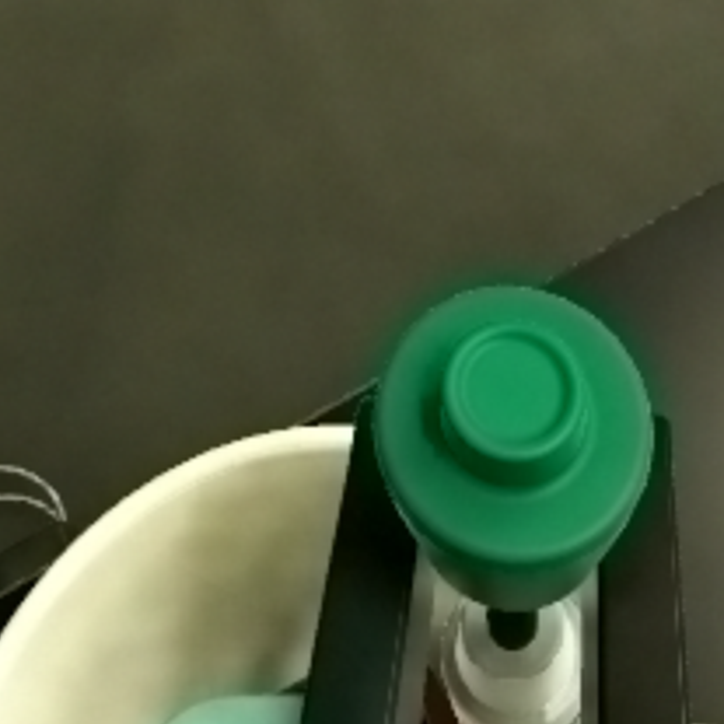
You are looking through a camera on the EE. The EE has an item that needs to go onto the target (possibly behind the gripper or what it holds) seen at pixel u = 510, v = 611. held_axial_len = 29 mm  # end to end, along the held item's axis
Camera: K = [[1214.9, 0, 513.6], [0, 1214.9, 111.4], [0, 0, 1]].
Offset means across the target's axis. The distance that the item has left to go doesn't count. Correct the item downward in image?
Yes

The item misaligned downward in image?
No

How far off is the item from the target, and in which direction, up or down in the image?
6.3 mm up

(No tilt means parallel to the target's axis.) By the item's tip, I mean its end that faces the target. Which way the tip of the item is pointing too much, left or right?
It points too much to the left.

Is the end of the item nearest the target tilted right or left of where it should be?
left

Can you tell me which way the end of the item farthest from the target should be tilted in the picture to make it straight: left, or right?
Left

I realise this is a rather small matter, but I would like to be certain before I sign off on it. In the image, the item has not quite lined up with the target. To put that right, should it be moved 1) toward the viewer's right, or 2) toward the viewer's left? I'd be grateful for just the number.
2

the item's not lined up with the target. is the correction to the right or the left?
to the left

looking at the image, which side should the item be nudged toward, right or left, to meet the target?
left

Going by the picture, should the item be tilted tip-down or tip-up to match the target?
tip-up

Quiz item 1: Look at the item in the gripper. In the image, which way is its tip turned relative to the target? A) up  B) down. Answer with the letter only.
B
